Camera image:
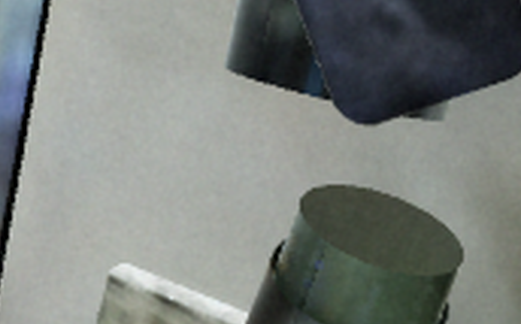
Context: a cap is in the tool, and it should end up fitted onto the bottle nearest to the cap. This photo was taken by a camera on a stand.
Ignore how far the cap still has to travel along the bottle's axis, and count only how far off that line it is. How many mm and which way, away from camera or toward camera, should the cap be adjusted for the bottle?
3.9 mm away from the camera.
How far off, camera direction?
3.9 mm too close to the camera.
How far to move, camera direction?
3.9 mm away from the camera.
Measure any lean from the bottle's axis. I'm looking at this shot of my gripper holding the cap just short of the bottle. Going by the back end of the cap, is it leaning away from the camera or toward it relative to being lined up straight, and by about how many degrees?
Away from the camera, 6.8°
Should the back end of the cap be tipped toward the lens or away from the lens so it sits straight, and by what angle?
Toward the lens, 6.8°
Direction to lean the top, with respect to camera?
Toward the camera.
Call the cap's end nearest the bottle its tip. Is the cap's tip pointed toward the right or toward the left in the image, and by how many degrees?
Toward the right, 6.0°
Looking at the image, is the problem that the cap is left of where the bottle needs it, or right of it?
It's left of it.
